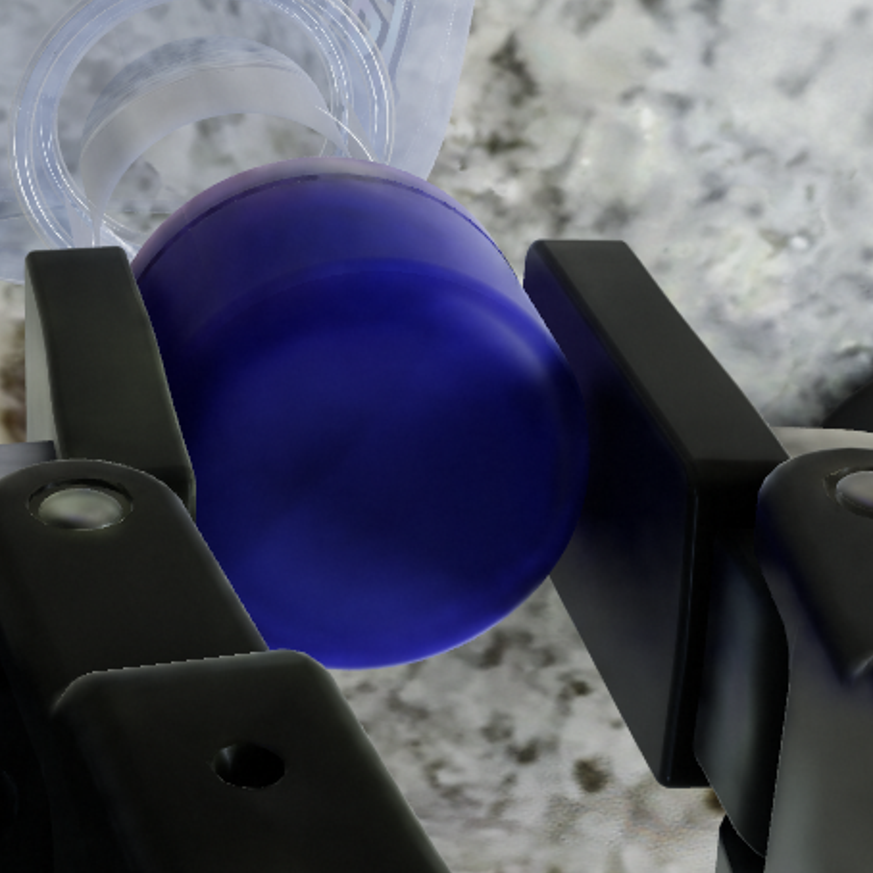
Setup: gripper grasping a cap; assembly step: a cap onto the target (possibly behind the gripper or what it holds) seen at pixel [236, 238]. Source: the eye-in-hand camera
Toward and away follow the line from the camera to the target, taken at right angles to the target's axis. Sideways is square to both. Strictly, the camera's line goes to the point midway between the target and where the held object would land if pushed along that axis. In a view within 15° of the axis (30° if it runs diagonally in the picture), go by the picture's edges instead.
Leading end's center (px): [311, 350]
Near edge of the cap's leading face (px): [242, 169]
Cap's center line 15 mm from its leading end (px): [350, 443]
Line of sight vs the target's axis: 29 deg
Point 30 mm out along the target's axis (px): [312, 443]
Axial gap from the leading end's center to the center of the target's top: 13 mm
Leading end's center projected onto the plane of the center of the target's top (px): [278, 266]
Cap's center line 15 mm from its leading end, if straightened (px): [355, 460]
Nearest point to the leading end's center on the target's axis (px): [267, 321]
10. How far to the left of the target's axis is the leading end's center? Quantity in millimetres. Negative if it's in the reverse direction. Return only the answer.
-2
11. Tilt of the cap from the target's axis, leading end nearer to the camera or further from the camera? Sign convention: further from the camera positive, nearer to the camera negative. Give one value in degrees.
6
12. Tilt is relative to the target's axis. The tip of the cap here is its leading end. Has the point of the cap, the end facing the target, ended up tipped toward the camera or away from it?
Away from it
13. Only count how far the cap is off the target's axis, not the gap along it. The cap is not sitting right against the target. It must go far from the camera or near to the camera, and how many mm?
Near to the camera, by 4 mm.
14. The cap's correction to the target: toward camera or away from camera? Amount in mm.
Toward camera, 4 mm.
